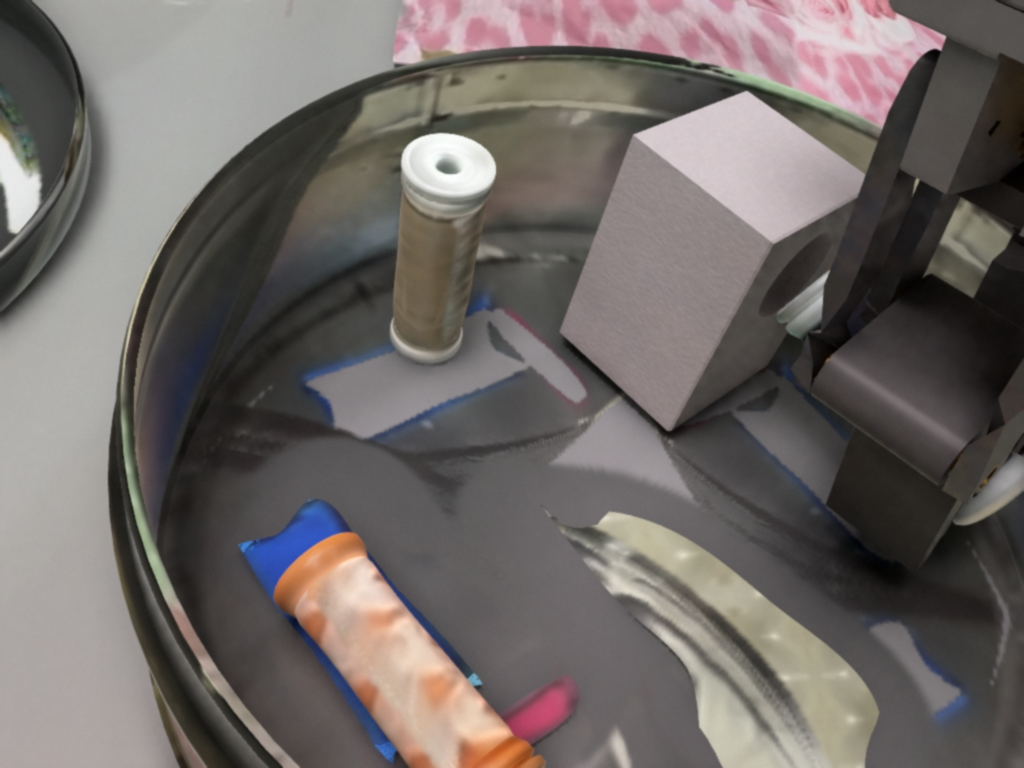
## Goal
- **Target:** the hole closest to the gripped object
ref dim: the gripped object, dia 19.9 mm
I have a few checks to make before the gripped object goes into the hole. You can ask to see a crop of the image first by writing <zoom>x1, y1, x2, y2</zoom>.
<zoom>654, 180, 1024, 550</zoom>
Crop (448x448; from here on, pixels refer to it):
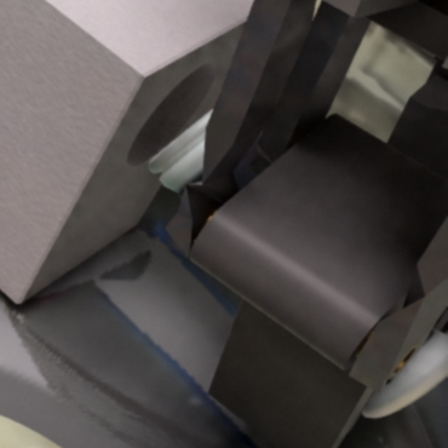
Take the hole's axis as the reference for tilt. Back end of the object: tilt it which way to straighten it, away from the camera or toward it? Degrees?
Toward the camera, 12°
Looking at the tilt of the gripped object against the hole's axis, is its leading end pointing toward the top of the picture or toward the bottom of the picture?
up
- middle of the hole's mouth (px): [172, 115]
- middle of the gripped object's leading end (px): [190, 128]
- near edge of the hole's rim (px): [158, 105]
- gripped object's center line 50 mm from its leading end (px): [381, 347]
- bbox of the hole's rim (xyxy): [127, 62, 216, 166]
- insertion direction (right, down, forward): [-0.66, -0.65, 0.38]
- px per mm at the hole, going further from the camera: 1.4
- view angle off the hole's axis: 76°
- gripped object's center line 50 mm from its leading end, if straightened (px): [428, 314]
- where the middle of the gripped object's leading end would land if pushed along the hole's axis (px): [172, 115]
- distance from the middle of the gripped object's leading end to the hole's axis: 0.1 mm
